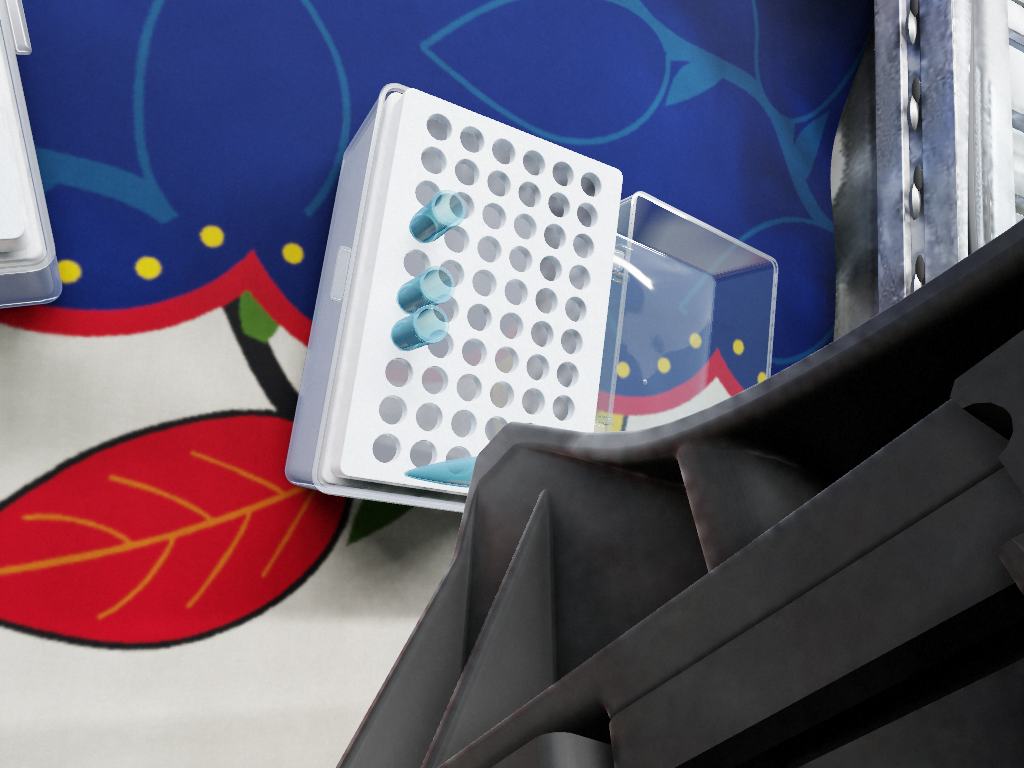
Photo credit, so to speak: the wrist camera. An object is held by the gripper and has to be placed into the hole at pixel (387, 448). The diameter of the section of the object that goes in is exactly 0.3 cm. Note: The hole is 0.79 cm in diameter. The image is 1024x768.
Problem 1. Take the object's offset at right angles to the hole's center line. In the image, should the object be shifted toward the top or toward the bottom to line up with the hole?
Toward the top

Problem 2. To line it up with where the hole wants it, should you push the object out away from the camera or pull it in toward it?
Pull in

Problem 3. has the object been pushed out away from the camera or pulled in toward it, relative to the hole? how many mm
pushed out away from the camera, 4 mm

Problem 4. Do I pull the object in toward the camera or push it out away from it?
Pull it in toward the camera, 4 mm.
